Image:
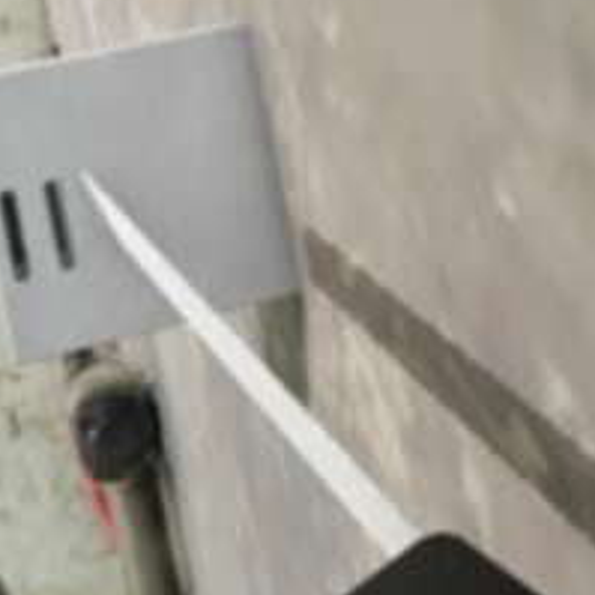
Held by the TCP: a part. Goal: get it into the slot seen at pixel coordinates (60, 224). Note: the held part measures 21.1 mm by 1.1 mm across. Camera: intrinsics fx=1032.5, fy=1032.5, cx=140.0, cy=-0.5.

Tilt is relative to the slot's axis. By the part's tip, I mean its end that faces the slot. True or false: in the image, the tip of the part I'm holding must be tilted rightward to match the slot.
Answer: True
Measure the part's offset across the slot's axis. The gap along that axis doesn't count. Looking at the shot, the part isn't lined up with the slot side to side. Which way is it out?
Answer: Right
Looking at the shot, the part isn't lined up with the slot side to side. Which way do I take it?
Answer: Left
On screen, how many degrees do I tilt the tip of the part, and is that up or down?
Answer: 9°, down
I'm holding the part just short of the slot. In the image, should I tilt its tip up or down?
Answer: Down
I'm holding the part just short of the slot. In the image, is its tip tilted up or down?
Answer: Up
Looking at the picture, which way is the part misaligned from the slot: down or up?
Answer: Up
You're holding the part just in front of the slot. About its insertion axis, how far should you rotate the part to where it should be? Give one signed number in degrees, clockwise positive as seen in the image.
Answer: +19°
